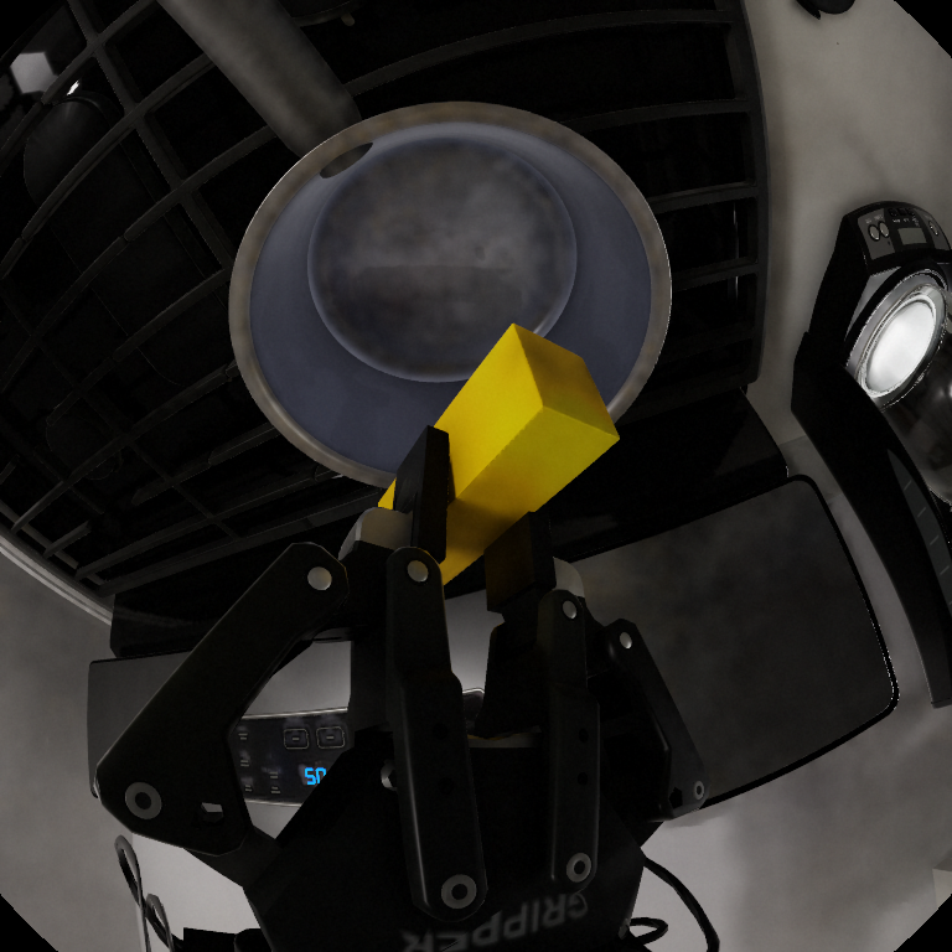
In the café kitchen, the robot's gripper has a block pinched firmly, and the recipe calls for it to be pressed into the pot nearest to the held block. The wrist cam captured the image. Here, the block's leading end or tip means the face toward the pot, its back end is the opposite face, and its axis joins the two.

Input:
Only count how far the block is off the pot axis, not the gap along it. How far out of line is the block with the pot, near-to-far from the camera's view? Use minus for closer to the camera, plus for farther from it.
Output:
+14.3 mm
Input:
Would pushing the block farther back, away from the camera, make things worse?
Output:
Yes
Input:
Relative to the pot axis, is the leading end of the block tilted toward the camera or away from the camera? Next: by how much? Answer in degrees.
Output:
6 deg toward
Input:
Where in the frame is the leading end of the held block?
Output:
(465, 439)
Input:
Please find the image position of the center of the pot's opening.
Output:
(457, 341)
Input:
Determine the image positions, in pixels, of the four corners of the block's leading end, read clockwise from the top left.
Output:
(512, 321), (582, 357), (435, 515), (377, 503)
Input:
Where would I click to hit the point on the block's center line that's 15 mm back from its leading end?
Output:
(472, 480)
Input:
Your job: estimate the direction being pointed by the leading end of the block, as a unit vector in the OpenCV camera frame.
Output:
[-0.14, -0.80, 0.58]
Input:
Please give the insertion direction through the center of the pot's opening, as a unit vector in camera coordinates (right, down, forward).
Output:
[-0.13, -0.73, 0.67]
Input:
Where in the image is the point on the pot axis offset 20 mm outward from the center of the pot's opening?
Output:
(463, 373)
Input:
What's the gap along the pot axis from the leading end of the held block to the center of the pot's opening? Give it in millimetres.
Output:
33.5 mm
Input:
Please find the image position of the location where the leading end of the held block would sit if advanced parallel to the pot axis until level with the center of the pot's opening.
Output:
(454, 376)
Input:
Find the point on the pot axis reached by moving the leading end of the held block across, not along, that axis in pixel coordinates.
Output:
(468, 400)
